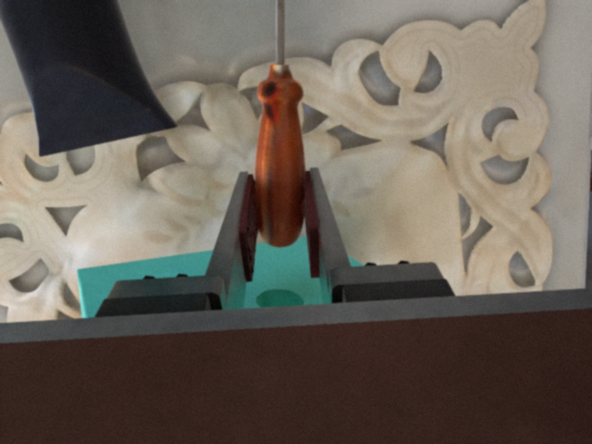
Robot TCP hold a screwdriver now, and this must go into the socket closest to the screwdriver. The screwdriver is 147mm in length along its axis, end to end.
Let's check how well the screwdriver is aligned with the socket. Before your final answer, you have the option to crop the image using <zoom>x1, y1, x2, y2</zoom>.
<zoom>100, 110, 410, 420</zoom>
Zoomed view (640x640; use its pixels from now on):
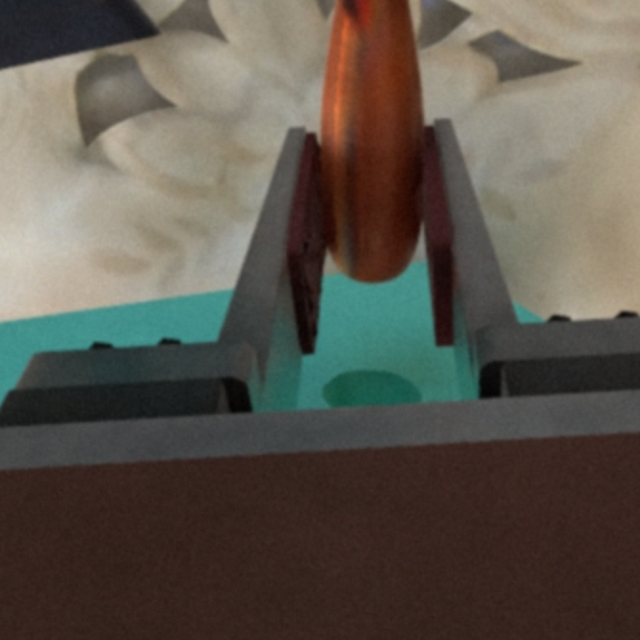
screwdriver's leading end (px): (372, 275)
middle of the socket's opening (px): (372, 394)
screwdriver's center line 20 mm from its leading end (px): (372, 183)
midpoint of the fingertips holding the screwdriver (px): (373, 174)
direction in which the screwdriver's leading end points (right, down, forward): [-0.02, 0.92, 0.40]
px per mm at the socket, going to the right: 4.6
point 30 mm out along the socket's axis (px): (383, 267)
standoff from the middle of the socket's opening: 28.9 mm
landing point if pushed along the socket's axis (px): (362, 399)
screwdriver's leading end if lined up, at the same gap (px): (383, 272)
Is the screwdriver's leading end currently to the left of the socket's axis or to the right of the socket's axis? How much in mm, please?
2.1 mm left
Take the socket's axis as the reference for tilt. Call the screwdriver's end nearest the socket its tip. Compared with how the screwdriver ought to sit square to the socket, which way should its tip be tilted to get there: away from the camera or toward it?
Toward it
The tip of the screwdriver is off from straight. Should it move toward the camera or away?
toward
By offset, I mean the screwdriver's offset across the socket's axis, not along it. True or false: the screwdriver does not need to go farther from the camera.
False
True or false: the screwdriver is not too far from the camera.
True
